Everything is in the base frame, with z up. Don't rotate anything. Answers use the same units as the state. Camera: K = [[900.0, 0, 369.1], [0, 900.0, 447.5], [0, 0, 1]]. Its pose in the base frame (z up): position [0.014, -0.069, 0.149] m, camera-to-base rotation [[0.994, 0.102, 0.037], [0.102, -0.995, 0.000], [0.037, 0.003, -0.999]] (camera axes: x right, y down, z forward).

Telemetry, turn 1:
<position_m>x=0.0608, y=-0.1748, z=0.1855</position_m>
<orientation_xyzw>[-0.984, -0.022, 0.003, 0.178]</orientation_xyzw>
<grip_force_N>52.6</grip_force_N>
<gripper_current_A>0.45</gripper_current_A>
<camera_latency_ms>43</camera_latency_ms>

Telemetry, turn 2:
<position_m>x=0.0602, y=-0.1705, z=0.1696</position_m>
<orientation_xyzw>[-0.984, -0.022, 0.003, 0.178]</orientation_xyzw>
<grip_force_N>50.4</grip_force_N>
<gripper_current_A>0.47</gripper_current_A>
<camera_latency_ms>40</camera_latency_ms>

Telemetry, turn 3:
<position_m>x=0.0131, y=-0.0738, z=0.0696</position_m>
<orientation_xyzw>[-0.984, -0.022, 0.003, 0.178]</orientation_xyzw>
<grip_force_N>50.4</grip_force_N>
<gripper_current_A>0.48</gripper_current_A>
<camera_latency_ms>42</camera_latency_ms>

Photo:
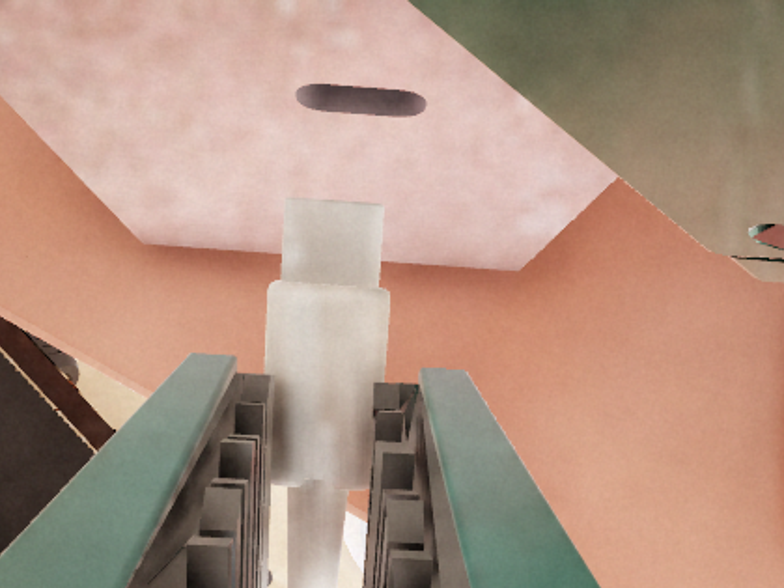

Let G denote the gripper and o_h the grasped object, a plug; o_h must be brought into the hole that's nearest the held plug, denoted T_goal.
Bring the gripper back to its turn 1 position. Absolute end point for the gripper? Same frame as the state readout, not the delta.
x=0.0608, y=-0.1748, z=0.1855
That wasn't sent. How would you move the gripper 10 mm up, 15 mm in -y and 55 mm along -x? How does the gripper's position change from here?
x=-0.0550, y=-0.0150, z=0.0100
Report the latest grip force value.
50.4 N
